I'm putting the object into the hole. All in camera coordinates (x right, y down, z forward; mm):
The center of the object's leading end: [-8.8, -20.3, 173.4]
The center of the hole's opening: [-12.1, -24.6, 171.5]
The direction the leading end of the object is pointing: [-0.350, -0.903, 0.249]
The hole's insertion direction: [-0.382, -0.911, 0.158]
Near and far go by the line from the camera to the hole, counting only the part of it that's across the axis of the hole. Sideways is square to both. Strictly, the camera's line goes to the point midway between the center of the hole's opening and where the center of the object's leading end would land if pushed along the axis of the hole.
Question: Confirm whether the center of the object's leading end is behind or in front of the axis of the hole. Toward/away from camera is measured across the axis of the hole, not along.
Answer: Behind

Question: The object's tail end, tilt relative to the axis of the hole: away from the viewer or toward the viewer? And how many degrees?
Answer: Toward, 5°

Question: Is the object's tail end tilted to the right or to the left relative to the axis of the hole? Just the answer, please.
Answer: Left

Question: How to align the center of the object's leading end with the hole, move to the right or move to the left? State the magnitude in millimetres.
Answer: Left, 1.3 mm
